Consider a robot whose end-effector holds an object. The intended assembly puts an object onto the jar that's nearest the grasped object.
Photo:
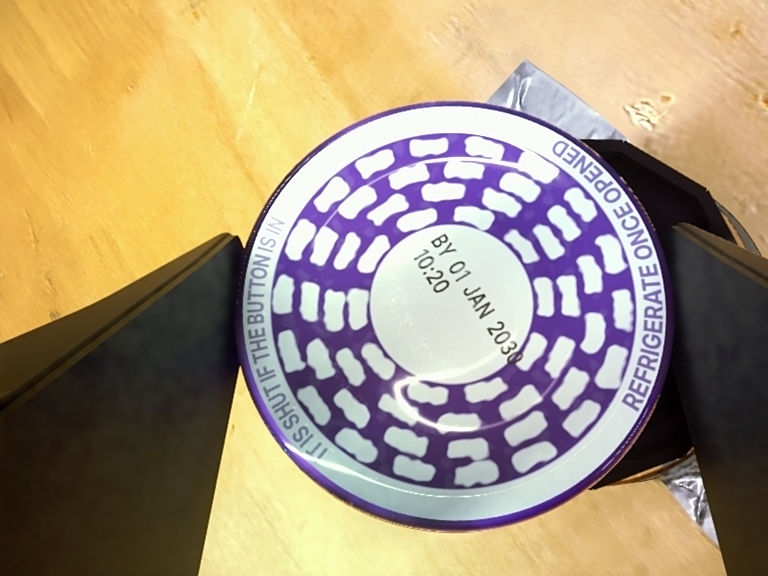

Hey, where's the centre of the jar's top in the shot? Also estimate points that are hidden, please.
x=560, y=308
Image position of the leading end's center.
x=449, y=311
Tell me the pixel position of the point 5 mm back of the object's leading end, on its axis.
x=450, y=305
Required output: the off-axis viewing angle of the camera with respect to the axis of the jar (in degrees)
6 degrees
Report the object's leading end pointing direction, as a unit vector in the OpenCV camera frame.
[0.05, 0.22, 0.98]
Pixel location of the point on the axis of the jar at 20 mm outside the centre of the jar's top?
x=544, y=303
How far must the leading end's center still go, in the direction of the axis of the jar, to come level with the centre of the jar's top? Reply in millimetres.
Hard to tell when looking along the axis: about 10 to 24 mm. A side view would settle it.
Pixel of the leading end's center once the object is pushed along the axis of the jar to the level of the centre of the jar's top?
x=469, y=314
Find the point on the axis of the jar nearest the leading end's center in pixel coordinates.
x=549, y=305
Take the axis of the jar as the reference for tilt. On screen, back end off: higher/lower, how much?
Higher, 9°
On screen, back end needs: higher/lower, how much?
Lower, 9°
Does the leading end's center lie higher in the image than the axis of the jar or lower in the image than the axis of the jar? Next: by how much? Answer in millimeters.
Lower, 0.7 mm
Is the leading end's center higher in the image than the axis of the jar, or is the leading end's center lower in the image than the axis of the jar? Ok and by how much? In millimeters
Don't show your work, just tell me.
Lower, 0.7 mm
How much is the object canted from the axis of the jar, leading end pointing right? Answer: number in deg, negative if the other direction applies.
-16
